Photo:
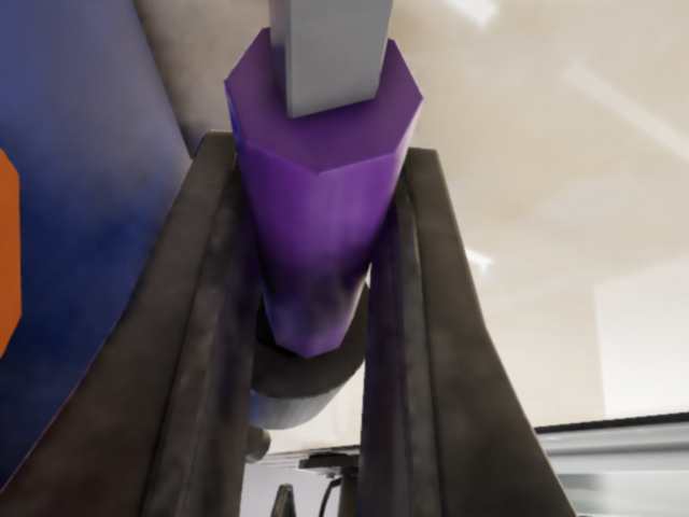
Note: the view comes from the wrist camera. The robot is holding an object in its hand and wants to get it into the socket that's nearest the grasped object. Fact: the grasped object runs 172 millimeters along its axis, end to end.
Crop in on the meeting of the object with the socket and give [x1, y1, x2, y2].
[190, 170, 500, 480]
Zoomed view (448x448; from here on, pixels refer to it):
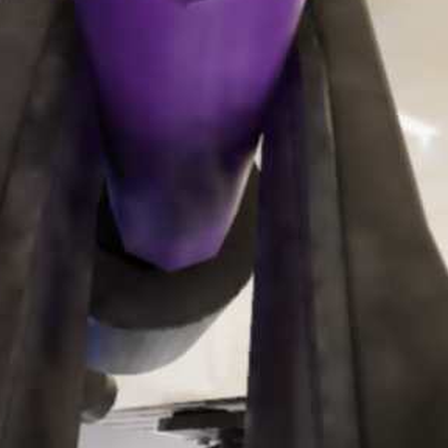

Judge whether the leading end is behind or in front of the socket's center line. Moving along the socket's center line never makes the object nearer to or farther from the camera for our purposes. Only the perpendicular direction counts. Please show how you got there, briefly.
Leading end at (173, 210), socket at (150, 205)
Gap along the axis ≈ 4.3 mm
Pushed straight in, it lands at (169, 221)
Its miss has a component of 9.4 px toward the viewer
Scale that way ≈ 7.53 px/mm
Offset = 9.4 / 7.53 = 1.2 mm
Answer: in front

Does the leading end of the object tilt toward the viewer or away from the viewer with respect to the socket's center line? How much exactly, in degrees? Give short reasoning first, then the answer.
Leading end at (173, 210)
30 mm back along its center line: (180, 111)
If it were straight, that would be at (216, 101)
The difference has a component of 20.6 px toward the viewer
At about 10.2 px/mm, that's 20.6 / 10.2 = 2.0 mm
Its rear end leans asin(2.0 / 30) = 4° that way, so its leading end points away from the viewer
Answer: away, 4°

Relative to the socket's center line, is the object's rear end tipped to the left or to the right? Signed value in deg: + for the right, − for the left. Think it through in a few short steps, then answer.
Leading end at (173, 210)
30 mm back along its center line: (180, 111)
If it were straight, that would be at (216, 101)
The difference has a component of 31.1 px to the left
At about 11.51 px/mm, that's 31.1 / 11.51 = 2.7 mm
Its rear end leans asin(2.7 / 30) = 5° that way, so its leading end points to the right
Answer: -5

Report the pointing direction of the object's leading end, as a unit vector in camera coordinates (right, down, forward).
[-0.08, 0.38, 0.92]

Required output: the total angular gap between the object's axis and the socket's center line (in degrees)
6°
